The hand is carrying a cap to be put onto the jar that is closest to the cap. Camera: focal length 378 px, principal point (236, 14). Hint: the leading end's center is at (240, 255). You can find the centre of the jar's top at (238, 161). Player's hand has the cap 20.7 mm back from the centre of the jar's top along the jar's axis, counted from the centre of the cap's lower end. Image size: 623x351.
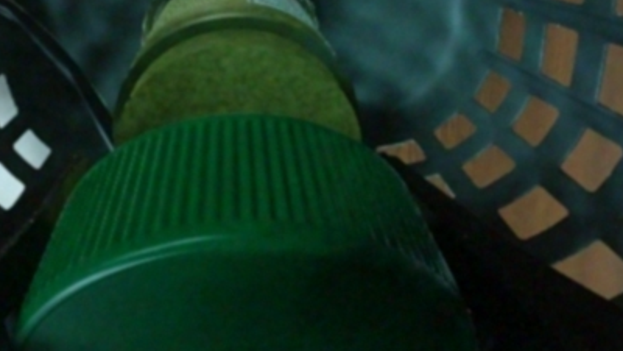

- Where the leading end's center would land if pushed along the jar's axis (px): (238, 177)
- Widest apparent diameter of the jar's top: 251 px
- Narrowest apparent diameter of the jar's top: 212 px
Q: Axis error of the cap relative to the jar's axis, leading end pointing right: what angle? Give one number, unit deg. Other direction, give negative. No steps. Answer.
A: 0
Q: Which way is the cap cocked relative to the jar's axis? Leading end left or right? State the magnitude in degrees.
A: 0 degrees
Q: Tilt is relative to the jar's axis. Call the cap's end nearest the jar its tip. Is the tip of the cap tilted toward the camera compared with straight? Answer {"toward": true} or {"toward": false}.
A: {"toward": true}
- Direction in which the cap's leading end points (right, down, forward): [-0.02, -0.39, 0.92]
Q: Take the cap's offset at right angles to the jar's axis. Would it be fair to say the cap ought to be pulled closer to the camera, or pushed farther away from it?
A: pulled
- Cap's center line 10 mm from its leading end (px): (242, 315)
